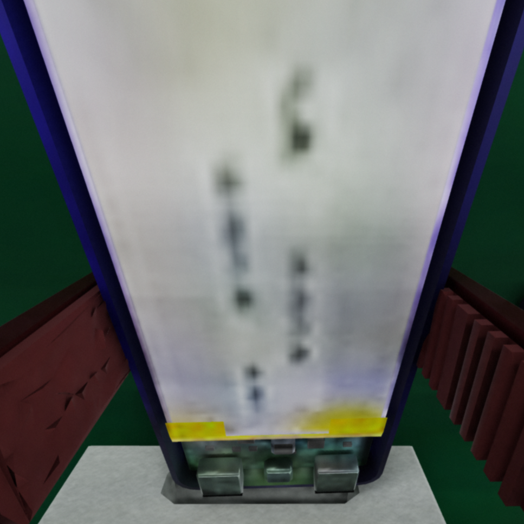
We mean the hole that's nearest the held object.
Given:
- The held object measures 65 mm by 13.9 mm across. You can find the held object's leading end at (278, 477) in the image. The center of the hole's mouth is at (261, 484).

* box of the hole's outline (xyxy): [161, 466, 359, 504]
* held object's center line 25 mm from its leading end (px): (277, 432)
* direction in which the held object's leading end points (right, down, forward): [0.00, 0.79, 0.62]
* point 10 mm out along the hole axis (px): (260, 463)
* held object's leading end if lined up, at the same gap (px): (260, 473)
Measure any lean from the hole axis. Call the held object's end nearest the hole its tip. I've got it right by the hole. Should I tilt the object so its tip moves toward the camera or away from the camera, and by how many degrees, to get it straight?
Tip toward the camera, 12°
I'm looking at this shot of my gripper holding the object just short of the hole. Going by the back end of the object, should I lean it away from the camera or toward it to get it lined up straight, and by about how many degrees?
Away from the camera, 12°
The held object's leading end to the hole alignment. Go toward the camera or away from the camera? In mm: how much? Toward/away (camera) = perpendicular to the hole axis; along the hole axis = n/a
2 mm away
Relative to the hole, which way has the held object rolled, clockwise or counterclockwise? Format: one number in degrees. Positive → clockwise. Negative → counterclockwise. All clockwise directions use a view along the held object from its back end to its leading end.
-1
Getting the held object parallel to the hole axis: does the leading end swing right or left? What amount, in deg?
1 degree left
